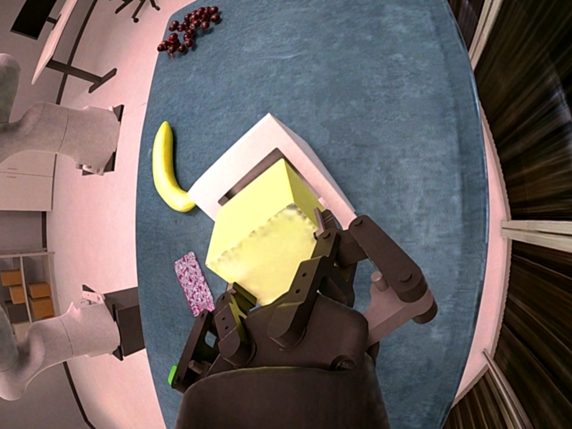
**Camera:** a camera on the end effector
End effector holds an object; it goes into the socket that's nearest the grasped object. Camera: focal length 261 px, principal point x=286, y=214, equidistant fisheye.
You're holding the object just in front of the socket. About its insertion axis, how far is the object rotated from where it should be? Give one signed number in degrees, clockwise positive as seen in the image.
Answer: +2°

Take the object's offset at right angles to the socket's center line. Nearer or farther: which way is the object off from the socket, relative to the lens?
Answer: Farther

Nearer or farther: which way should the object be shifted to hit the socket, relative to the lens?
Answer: Nearer

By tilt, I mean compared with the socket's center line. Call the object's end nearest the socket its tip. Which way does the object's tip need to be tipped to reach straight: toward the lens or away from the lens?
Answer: Away from the lens, by 7°.
